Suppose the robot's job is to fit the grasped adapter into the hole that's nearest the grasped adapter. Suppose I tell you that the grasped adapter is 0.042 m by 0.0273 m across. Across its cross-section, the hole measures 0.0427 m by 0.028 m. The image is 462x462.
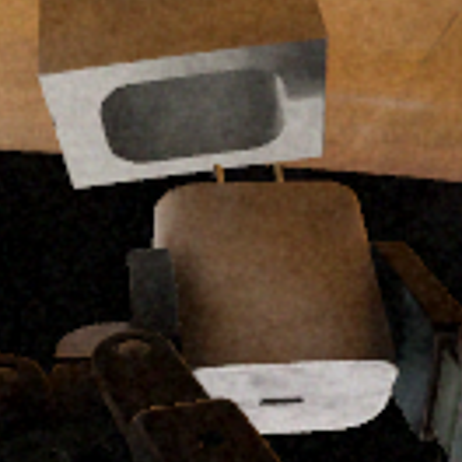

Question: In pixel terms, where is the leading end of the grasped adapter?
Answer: (245, 168)

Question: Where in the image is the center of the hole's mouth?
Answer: (194, 117)

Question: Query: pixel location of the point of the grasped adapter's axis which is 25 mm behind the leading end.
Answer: (260, 258)

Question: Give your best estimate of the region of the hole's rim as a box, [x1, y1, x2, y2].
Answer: [99, 68, 285, 163]

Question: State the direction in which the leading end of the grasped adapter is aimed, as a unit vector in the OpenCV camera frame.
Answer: [-0.06, -0.81, 0.58]

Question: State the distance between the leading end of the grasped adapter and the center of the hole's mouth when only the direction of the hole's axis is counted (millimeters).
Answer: 17.5

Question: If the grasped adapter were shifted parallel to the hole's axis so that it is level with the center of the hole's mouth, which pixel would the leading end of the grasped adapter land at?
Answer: (235, 110)

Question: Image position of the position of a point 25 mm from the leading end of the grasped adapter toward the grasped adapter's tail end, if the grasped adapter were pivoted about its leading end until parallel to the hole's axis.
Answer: (261, 263)

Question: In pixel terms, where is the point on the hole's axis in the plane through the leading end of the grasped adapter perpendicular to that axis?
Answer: (202, 175)

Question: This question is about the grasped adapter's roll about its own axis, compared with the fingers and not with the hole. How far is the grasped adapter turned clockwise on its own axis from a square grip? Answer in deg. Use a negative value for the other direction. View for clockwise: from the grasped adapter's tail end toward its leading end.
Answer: 0

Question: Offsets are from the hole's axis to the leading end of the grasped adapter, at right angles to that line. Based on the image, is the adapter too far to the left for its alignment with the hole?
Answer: No

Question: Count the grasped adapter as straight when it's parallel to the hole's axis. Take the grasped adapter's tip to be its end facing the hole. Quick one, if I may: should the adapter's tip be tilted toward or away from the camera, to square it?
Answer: Toward

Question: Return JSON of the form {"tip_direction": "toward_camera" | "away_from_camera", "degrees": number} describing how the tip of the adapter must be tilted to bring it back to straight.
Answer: {"tip_direction": "toward_camera", "degrees": 4}

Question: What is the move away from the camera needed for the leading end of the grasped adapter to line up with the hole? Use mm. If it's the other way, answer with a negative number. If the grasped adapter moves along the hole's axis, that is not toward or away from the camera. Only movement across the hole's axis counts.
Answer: 0.3

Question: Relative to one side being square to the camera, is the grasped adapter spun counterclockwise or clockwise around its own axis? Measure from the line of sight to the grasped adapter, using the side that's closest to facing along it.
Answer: clockwise

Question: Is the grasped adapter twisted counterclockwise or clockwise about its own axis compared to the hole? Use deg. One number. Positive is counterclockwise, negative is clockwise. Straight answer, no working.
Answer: -8

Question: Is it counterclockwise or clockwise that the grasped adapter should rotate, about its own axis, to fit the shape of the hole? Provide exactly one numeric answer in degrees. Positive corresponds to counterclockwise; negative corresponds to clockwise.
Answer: 8
